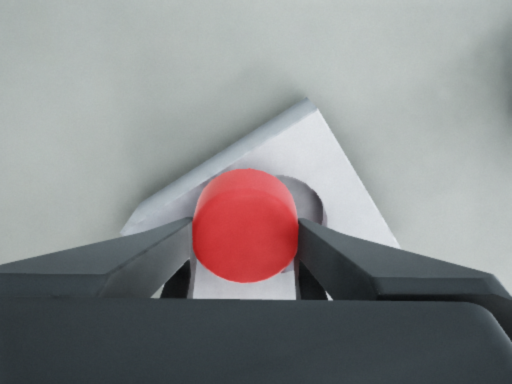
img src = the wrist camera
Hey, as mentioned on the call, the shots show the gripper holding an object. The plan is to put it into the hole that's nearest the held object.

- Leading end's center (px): (246, 215)
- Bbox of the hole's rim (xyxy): [221, 174, 327, 273]
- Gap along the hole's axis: 4.5 mm
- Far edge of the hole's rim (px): (276, 274)
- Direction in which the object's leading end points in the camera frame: [0.00, -0.40, 0.91]
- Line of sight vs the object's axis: 26.6 degrees
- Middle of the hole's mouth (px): (274, 225)
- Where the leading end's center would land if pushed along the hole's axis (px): (246, 210)
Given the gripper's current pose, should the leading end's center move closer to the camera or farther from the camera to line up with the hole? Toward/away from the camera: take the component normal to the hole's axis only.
Farther
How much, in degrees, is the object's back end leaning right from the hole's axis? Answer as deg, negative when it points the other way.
-0.7
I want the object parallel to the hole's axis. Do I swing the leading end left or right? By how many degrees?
0.7 degrees left
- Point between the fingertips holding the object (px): (245, 238)
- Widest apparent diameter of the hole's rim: 107 px
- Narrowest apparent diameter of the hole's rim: 99 px
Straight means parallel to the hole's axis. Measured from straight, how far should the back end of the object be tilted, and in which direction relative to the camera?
6.2°, toward the camera
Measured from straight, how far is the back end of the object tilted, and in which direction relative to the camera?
6.2°, away from the camera
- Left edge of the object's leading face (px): (196, 217)
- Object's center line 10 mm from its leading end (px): (245, 230)
